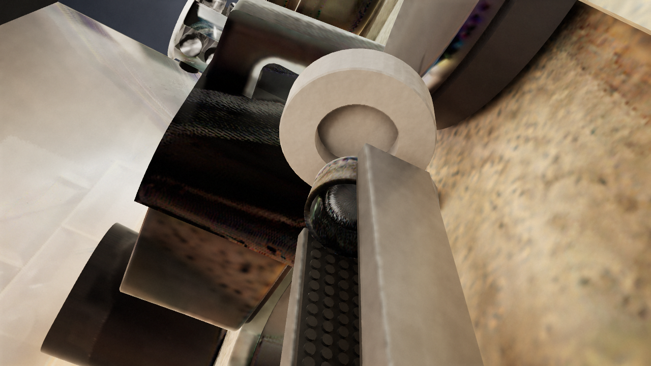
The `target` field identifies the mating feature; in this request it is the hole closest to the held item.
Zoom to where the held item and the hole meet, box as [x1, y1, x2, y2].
[260, 70, 490, 300]
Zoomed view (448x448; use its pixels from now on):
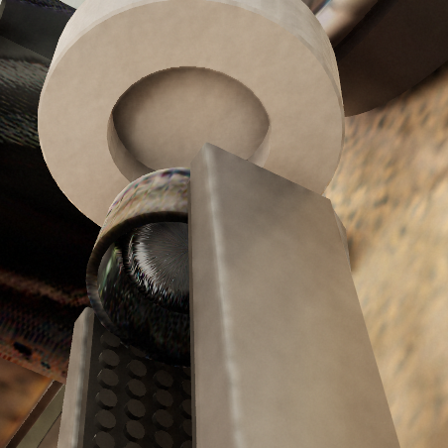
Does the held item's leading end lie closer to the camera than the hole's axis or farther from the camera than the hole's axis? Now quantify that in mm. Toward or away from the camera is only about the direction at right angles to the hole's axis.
0 mm
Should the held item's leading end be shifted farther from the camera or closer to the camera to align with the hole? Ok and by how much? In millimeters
0 mm
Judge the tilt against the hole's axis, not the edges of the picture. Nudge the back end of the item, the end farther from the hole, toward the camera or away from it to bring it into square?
Away from it
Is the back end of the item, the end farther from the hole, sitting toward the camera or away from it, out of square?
Toward the camera
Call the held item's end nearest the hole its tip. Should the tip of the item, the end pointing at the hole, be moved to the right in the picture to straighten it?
No
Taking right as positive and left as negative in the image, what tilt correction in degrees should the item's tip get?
-7°
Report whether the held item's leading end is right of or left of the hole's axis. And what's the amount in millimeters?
Right, 2 mm
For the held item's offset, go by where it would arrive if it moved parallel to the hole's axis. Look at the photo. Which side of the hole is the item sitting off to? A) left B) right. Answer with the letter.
B
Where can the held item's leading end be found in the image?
(192, 241)
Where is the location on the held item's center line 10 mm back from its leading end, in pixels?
(182, 278)
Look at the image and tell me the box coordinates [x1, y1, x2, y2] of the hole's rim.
[106, 66, 271, 203]
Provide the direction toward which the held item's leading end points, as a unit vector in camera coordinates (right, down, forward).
[0.22, -0.56, 0.80]
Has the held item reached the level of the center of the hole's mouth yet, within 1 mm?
No
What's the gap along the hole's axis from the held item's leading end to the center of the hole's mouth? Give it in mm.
29 mm
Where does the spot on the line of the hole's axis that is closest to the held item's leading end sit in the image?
(179, 238)
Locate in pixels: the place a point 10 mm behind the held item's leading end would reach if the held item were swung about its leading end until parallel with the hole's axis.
(189, 282)
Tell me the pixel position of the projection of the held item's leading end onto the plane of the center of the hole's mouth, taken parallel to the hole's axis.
(200, 141)
